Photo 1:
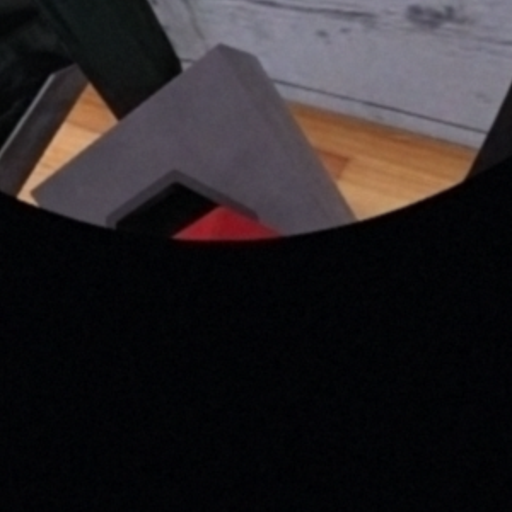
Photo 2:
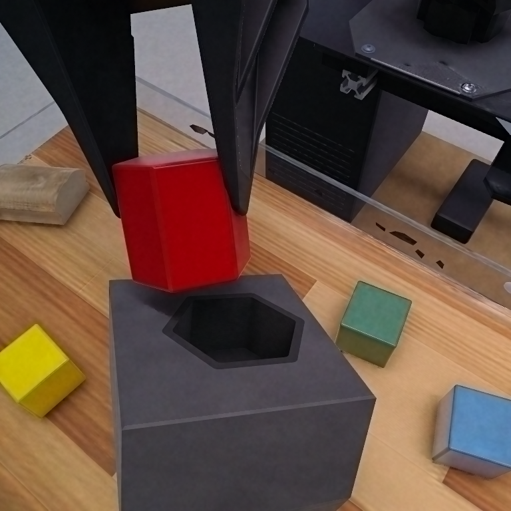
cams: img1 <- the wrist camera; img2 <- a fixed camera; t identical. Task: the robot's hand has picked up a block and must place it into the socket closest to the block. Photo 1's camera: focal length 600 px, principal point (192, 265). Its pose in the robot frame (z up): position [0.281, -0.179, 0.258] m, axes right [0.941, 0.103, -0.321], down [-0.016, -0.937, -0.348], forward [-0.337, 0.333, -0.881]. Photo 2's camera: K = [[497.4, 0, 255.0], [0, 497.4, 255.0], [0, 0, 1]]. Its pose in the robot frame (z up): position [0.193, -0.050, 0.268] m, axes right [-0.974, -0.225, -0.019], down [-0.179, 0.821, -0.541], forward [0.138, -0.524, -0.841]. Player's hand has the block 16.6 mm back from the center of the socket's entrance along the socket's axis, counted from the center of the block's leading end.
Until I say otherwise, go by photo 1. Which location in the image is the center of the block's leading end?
(227, 286)

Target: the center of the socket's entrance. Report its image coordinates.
(182, 260)

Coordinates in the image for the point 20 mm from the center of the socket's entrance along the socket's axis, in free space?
(156, 278)

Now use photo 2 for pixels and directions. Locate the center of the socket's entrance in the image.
(237, 326)

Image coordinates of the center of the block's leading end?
(194, 271)

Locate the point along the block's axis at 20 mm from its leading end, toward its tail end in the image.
(186, 215)

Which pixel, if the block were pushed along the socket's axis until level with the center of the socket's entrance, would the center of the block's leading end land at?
(191, 312)

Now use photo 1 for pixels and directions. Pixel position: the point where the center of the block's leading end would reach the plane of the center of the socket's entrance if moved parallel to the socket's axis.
(243, 270)

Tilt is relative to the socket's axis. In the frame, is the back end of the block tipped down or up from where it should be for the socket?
down

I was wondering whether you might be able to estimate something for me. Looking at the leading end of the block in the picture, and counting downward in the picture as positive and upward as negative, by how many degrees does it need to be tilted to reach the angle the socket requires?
+2.3°

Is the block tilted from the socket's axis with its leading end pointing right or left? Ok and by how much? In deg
13.4 deg left

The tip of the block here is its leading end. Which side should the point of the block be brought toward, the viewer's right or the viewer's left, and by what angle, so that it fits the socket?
The viewer's right, 13.4°
